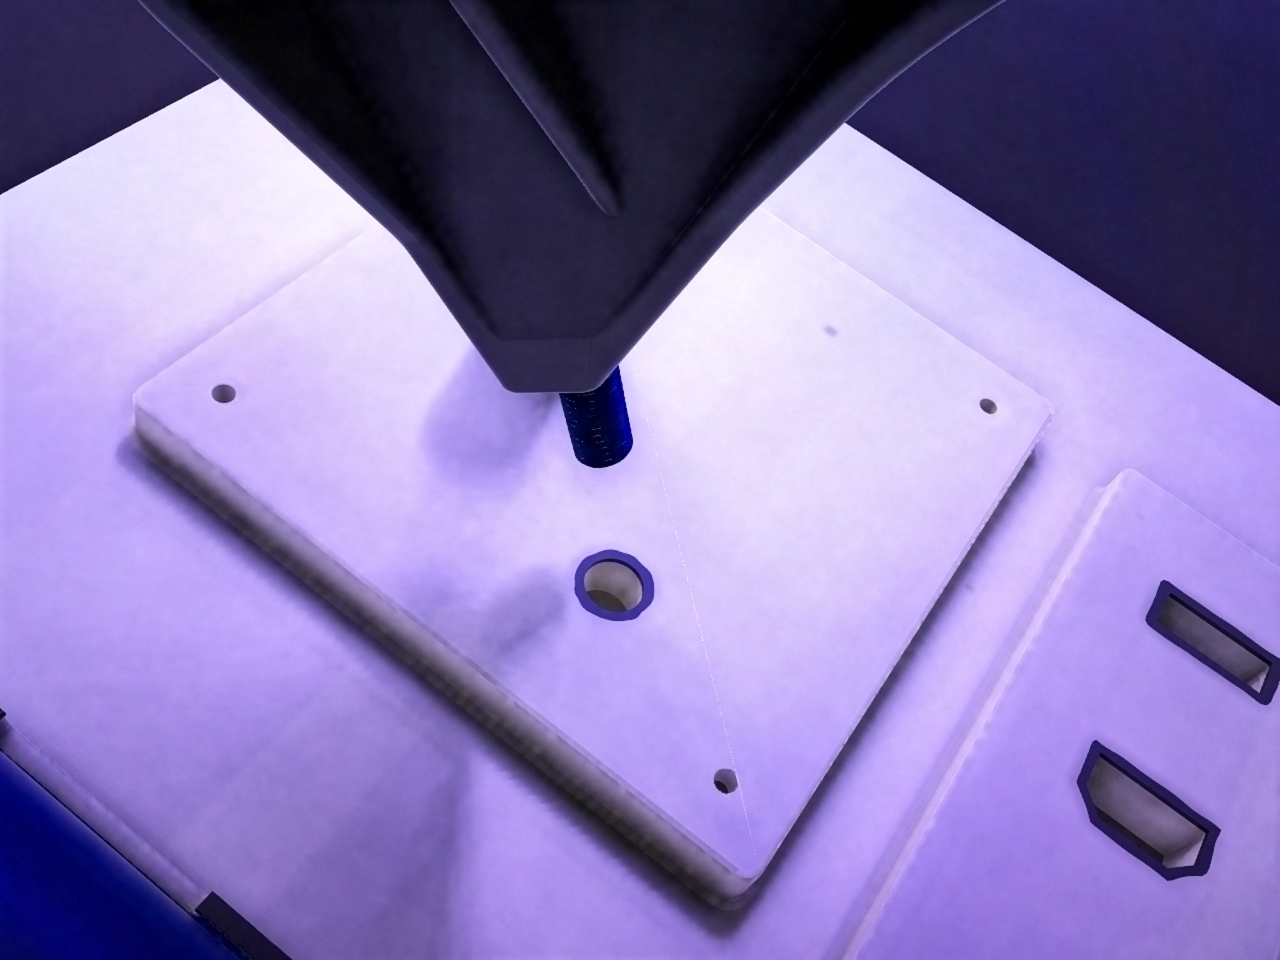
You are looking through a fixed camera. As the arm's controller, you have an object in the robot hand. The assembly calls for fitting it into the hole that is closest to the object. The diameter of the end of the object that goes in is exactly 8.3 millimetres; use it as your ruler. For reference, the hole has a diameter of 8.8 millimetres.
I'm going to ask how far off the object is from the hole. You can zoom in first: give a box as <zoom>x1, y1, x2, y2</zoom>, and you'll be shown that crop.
<zoom>410, 330, 730, 650</zoom>
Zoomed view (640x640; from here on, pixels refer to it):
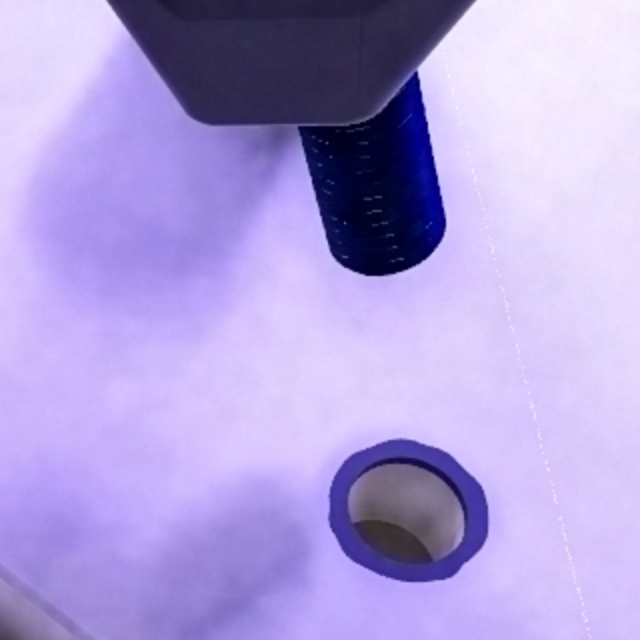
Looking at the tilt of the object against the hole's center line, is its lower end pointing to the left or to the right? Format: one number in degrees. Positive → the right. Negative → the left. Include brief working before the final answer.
Lower end at (387, 233)
10 mm back along its center line: (365, 130)
If it were straight, that would be at (422, 142)
The difference has a component of 57.5 px to the left
At about 15.52 px/mm, that's 57.5 / 15.52 = 3.7 mm
Its back end leans asin(3.7 / 10) = 22° that way, so its lower end points to the right
Answer: 22
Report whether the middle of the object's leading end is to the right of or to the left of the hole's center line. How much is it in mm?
8.9 mm left
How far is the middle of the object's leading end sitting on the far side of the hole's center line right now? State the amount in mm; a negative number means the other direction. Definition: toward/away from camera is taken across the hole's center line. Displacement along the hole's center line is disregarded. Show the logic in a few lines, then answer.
Lower end at (387, 233), hole at (408, 509)
Gap along the axis ≈ 18.9 mm
Pushed straight in, it lands at (329, 383)
Its miss has a component of 85.5 px further from the camera
Scale that way ≈ 11.44 px/mm
Offset = 85.5 / 11.44 = 7.5 mm
Answer: 7.5
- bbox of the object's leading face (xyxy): [328, 188, 447, 279]
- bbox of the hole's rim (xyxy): [347, 457, 467, 563]
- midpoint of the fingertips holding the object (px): (326, 23)
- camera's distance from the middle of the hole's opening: 18.0 cm
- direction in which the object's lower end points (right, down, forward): [0.12, 0.64, 0.76]
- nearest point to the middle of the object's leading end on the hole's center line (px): (475, 367)
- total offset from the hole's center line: 11.6 mm
